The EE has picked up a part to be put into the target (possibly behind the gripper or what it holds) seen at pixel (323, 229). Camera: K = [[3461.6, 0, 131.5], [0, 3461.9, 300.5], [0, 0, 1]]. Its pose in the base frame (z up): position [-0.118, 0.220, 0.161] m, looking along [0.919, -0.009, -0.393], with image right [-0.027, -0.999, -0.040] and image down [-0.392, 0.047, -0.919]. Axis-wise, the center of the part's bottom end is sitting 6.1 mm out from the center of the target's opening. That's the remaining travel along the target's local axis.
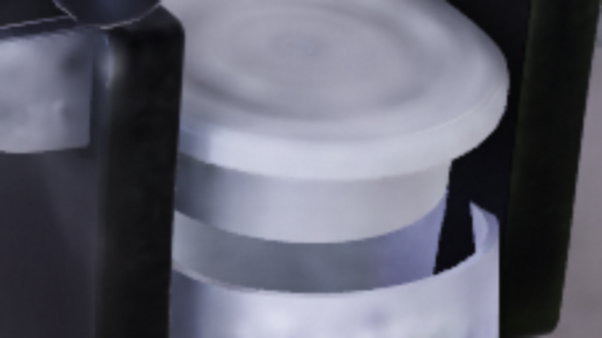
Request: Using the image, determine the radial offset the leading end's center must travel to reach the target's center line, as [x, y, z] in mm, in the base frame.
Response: [-1.1, -2.9, 0.0]
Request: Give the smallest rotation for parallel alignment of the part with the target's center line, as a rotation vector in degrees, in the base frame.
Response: [-6, 8, 0]
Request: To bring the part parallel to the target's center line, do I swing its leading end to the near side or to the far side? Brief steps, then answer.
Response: If it were straight, the part would be seen about 69° from end-on
It's seen about 61° from end-on
Its back end leans 69 - 61 = 8° to the near side, so its leading end points to the far side
=> Near side
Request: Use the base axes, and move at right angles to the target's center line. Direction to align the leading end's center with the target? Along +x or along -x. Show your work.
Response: Move right ≈ 2.9 mm, along [-0.06, -1.00, 0.00]
Move to the far side ≈ -0.9 mm, along [1.00, -0.06, 0.00]
x: 2.9 × -0.06 + -0.9 × 1.0 = -1.1 mm
=> -x
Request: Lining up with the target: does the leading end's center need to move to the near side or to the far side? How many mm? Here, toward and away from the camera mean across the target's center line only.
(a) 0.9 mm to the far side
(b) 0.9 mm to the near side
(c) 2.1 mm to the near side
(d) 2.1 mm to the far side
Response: b
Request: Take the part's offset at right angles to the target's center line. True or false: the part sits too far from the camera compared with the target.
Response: True
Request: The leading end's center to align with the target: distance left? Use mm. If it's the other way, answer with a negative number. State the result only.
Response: -2.9
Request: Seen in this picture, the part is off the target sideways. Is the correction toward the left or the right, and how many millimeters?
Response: Toward the right, 2.9 mm
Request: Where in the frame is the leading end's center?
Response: [287, 160]
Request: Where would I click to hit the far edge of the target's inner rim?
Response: [321, 170]
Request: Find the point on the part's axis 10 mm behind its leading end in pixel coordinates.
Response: [299, 55]
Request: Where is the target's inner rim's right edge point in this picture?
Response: [488, 226]
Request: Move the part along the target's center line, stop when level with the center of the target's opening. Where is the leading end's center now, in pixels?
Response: [289, 226]
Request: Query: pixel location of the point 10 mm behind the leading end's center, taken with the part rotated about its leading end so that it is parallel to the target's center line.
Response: [284, 48]
